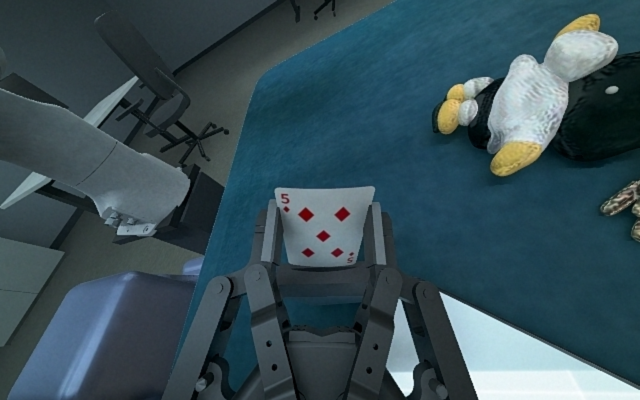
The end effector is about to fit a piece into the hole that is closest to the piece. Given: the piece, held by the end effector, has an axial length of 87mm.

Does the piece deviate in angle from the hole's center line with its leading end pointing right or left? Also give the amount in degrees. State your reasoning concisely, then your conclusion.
Leading end at (322, 265)
50 mm back along its center line: (323, 228)
If it were straight, that would be at (318, 229)
The difference has a component of 5.5 px right
At about 1.52 px/mm, that's 5.5 / 1.52 = 3.6 mm
Its rear end leans asin(3.6 / 50) = 4° that way, so its leading end points left
Final answer: 4° left

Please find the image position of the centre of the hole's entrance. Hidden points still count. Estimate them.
(324, 269)

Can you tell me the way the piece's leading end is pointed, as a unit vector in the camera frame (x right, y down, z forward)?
[-0.01, 0.70, 0.71]

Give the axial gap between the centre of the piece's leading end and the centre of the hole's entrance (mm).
3.3

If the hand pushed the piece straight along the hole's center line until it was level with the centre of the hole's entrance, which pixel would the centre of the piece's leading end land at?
(322, 267)

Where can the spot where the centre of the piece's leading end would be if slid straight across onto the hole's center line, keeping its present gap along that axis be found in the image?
(324, 267)

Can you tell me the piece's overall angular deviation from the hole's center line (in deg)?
4
